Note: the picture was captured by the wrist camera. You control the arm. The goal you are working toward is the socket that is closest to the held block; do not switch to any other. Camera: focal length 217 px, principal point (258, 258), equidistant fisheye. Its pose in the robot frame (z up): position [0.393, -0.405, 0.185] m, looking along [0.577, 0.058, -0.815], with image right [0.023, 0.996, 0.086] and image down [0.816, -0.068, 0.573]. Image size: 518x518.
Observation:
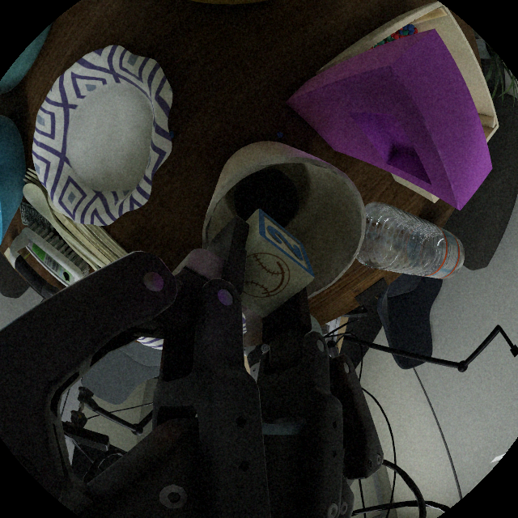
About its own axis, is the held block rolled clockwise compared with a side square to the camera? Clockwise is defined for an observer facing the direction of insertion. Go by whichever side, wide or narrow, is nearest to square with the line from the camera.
Yes
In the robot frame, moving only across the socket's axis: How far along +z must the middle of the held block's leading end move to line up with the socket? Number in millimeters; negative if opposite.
-4.6
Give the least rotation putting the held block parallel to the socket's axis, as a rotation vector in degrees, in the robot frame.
[0, 0, 0]
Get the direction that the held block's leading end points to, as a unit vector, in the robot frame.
[-0.75, 0.66, 0.01]
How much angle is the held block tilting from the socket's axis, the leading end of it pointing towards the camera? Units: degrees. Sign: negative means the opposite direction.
1
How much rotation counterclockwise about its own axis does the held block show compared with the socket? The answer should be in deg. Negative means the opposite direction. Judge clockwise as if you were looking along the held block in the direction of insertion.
7
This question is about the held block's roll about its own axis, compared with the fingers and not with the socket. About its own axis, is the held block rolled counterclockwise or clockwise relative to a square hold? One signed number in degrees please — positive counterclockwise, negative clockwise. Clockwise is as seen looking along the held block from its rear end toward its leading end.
7
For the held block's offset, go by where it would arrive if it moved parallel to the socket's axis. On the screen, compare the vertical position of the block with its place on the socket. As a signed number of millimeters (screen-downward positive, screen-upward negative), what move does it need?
+2.9 mm
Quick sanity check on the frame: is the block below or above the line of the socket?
Above
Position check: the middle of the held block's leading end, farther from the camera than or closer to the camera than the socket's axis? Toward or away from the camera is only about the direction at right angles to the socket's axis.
Closer
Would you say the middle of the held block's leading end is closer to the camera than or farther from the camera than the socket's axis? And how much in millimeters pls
Closer, 6.9 mm
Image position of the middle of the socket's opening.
(389, 144)
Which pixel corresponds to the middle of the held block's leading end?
(285, 239)
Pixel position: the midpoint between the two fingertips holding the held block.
(256, 254)
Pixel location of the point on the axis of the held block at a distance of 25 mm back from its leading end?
(248, 276)
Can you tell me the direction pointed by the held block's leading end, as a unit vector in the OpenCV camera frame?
[0.64, -0.65, -0.40]
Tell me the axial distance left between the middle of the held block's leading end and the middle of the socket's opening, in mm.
63.1 mm
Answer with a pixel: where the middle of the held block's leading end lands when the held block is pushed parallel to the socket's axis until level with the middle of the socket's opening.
(388, 135)
